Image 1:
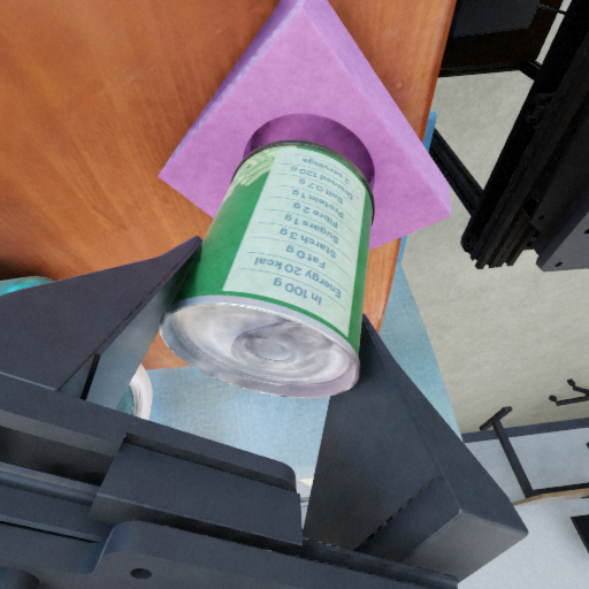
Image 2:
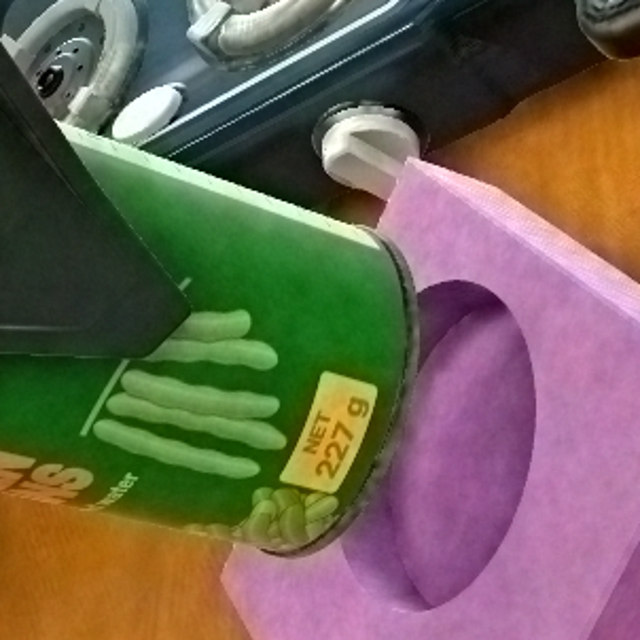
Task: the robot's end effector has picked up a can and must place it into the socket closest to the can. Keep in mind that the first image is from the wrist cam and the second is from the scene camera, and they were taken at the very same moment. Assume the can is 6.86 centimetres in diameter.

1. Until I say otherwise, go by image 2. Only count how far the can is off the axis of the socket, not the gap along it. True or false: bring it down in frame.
True
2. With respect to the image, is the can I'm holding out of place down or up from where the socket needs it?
up
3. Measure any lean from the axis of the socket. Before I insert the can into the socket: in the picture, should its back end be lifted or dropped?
Dropped
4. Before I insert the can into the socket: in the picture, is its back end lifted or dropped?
Lifted
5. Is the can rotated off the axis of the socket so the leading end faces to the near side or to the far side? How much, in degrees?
near side, 1°
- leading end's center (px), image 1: (301, 208)
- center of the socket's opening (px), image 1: (306, 179)
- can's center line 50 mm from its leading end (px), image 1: (277, 292)
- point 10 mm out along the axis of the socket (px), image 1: (303, 192)
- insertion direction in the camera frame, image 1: [0.19, -0.83, 0.53]
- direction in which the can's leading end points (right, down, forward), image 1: [0.20, -0.80, 0.56]
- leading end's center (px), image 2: (320, 389)
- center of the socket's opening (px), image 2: (424, 441)
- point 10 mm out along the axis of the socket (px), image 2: (386, 432)
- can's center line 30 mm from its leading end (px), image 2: (189, 352)
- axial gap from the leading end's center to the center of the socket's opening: 27.6 mm
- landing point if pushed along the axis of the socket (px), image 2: (429, 415)
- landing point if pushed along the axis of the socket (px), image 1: (310, 171)
